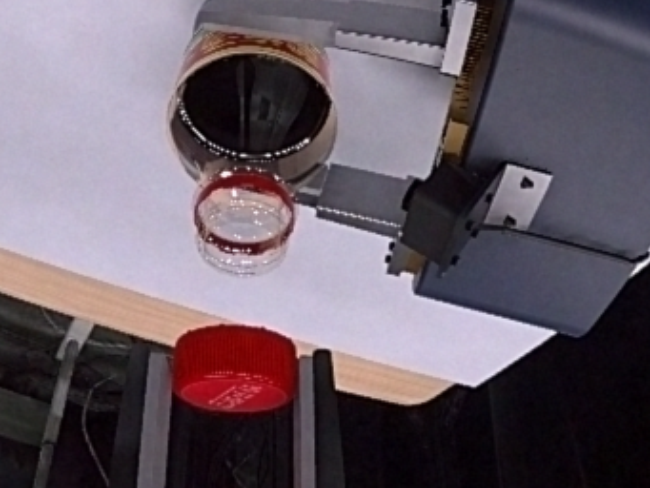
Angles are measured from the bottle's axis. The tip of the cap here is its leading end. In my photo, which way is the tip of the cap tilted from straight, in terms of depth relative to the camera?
Toward the camera
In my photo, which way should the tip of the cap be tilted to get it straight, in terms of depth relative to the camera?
Away from the camera
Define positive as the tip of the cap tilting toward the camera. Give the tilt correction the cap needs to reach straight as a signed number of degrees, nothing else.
-8.4
